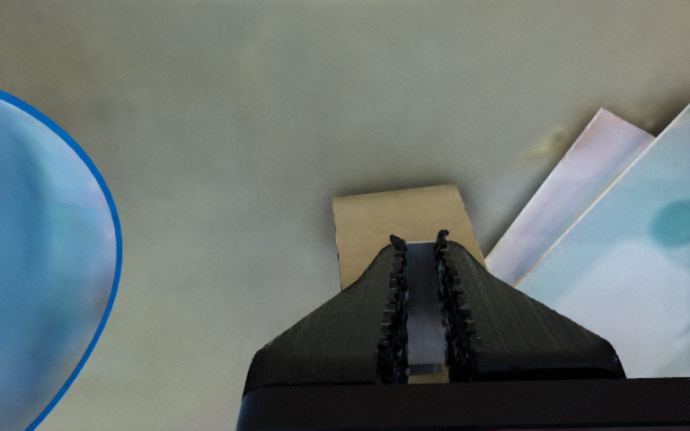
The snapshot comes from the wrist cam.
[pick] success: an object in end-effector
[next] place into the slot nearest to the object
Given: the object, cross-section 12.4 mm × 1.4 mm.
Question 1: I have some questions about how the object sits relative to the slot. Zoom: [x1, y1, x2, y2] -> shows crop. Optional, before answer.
[290, 190, 520, 420]
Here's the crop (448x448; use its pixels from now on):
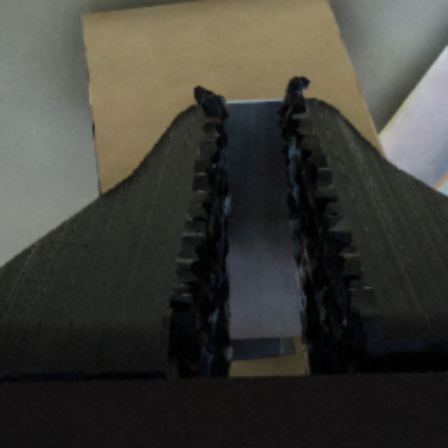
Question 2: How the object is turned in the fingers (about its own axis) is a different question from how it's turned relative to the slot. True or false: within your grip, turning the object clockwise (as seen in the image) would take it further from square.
False
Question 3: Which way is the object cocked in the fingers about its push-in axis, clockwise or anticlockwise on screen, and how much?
anticlockwise, 2°
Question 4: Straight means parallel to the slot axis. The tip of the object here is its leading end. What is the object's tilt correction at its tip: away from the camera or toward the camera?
The tip needs 24° away from the camera.
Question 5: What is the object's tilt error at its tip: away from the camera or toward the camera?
The tip is off by 24° toward the camera.
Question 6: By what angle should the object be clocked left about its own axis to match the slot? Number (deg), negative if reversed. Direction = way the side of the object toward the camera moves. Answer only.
-4
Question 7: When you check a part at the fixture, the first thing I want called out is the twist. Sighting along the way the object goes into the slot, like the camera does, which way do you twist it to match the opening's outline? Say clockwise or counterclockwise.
counterclockwise
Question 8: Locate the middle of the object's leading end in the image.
x=267, y=336
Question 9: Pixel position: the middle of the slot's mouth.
x=226, y=350
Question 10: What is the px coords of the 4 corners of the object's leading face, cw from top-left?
x=219, y=337, x=315, y=332, x=316, y=336, x=219, y=341
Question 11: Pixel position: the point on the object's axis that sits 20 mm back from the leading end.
x=259, y=186
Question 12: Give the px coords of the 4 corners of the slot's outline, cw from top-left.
x=170, y=347, x=279, y=334, x=284, y=353, x=172, y=366
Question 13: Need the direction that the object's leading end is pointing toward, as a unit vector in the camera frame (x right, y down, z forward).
[0.07, 0.99, 0.16]
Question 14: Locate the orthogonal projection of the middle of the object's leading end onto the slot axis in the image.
x=225, y=337
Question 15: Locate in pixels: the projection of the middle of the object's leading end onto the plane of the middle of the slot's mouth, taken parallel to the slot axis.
x=268, y=349
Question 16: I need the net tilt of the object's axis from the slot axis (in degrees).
24°
